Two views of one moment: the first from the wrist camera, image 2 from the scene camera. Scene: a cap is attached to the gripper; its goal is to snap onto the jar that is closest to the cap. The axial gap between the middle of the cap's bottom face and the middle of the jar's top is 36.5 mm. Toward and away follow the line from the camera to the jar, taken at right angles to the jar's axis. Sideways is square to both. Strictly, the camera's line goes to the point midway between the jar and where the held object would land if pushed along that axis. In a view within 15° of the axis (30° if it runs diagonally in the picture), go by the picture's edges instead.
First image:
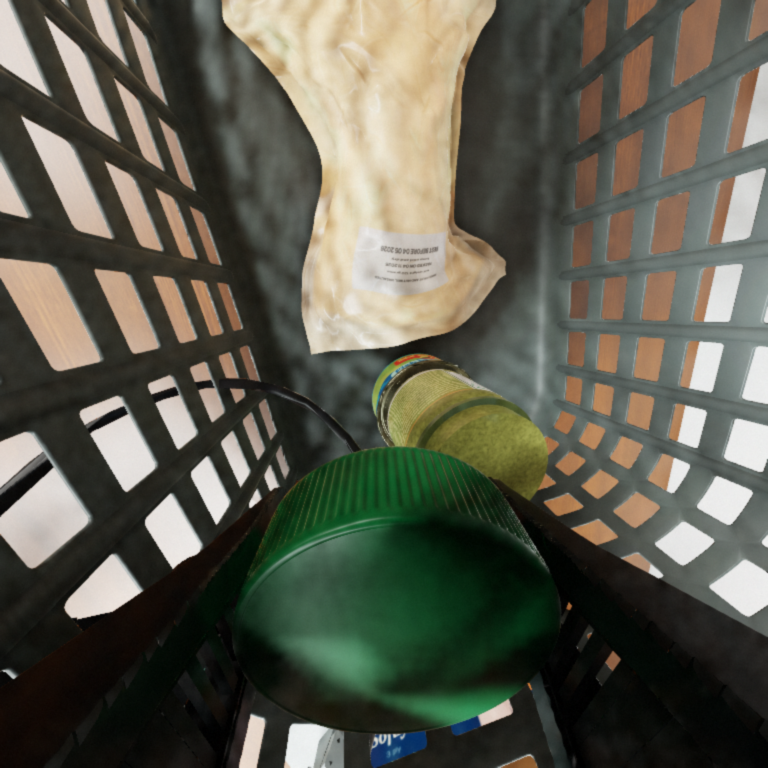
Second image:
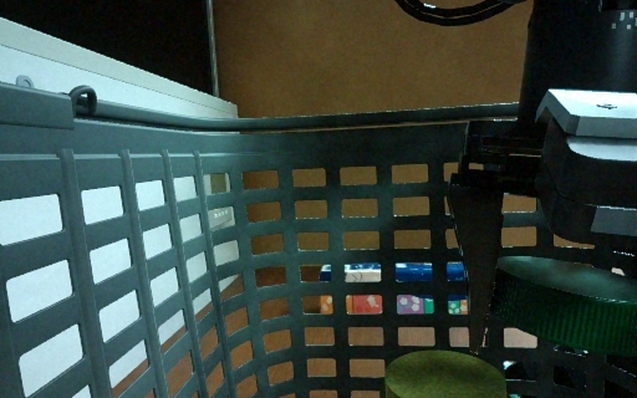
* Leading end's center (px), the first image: [392, 552]
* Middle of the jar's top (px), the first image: [490, 475]
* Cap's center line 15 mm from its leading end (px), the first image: [397, 617]
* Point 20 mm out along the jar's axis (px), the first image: [520, 507]
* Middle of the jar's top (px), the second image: [443, 376]
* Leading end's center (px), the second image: [564, 319]
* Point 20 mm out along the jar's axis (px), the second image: [442, 338]
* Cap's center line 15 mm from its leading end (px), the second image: [569, 286]
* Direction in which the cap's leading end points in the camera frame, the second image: [-0.09, 0.99, 0.12]
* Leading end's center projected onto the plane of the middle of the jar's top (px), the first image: [373, 471]
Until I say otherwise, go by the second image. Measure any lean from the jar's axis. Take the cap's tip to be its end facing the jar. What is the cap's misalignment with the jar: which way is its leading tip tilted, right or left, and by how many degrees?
Left, 8 degrees
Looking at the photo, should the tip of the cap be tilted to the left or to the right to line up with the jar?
To the right.
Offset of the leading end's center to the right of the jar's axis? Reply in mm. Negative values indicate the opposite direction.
52.9
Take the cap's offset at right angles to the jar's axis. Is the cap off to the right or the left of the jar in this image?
The right
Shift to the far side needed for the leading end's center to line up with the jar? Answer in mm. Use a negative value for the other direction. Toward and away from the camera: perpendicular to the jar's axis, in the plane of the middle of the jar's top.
2.7
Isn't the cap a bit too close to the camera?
Yes
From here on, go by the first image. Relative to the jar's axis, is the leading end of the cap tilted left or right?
Right
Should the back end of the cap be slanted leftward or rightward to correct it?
It should be slanted rightward.
